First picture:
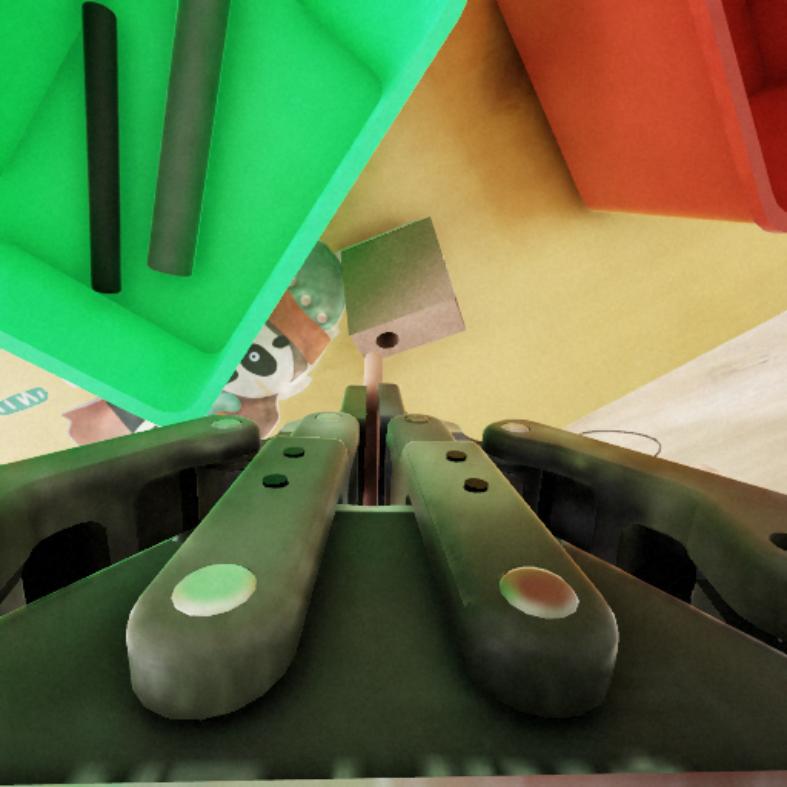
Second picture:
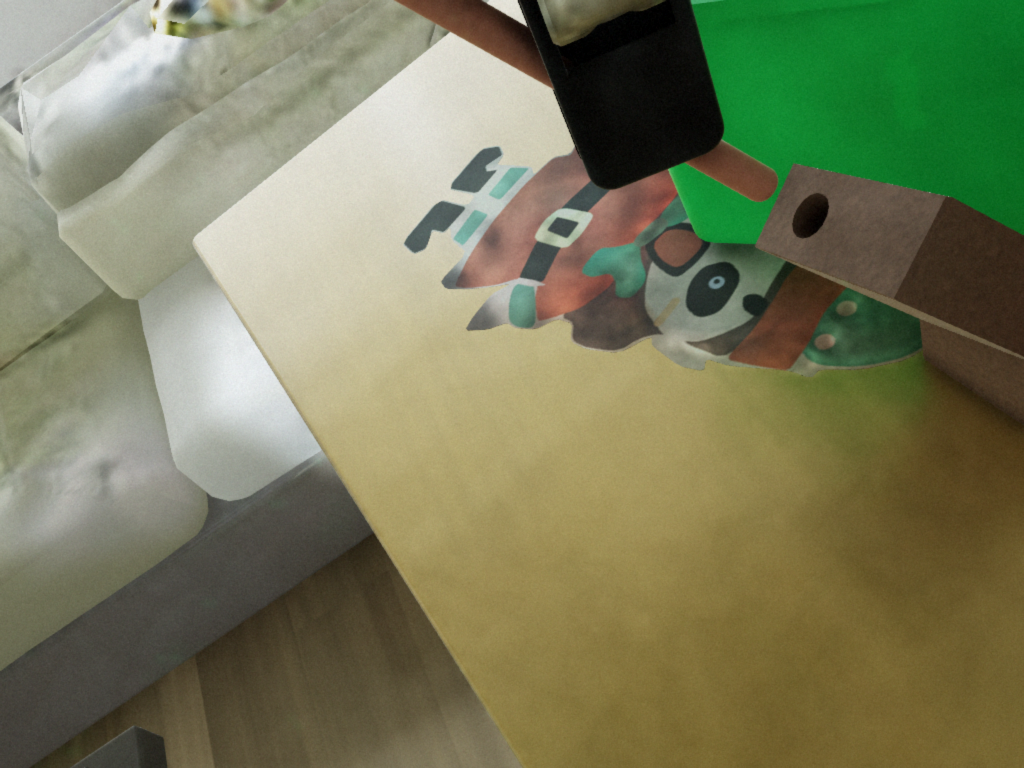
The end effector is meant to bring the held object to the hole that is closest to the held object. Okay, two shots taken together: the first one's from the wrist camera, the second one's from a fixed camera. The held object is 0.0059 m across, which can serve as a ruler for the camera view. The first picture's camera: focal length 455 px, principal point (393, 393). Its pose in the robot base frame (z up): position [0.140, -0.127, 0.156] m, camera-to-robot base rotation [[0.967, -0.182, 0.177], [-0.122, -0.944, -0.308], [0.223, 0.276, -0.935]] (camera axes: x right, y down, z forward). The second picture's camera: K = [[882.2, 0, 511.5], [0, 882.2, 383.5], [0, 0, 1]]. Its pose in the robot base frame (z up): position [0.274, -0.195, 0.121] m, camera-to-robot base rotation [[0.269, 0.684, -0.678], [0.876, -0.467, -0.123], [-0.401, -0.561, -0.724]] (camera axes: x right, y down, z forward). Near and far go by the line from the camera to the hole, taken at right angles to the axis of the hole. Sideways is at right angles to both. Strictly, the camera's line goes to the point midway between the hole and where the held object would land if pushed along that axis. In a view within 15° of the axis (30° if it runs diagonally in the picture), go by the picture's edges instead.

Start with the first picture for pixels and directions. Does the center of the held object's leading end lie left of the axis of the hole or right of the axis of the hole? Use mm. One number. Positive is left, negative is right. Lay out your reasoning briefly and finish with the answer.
Leading end at (374, 355), hole at (387, 340)
Gap along the axis ≈ 6.0 mm
Pushed straight in, it lands at (372, 342)
Its miss has a component of 15.3 px left
Scale that way ≈ 3.01 px/mm
Offset = 15.3 / 3.01 = 5.1 mm
Answer: 5.1

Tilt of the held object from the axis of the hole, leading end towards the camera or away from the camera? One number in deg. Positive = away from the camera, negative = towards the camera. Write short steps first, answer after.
If it were straight, the held object would be seen about 49° from end-on
It's seen about 47° from end-on
Its tail end leans 49 - 47 = 2° towards the camera, so its leading end points away from the camera
Answer: 2

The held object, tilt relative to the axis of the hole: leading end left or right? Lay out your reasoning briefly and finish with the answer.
Leading end at (374, 355)
30 mm back along its center line: (371, 433)
If it were straight, that would be at (385, 434)
The difference has a component of 13.2 px left
At about 3.52 px/mm, that's 13.2 / 3.52 = 3.8 mm
Its tail end leans asin(3.8 / 30) = 7° that way, so its leading end points right
Answer: Right
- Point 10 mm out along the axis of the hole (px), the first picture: (391, 363)
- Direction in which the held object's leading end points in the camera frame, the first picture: [0.00, -0.78, 0.62]
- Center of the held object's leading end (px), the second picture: (770, 189)
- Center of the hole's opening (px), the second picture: (810, 215)
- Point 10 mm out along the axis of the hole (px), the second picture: (765, 194)
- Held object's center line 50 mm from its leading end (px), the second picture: (513, 43)
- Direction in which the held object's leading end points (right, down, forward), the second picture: [0.87, 0.36, 0.34]
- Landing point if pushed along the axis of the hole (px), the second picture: (796, 202)

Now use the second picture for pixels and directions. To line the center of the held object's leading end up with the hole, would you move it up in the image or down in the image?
Down
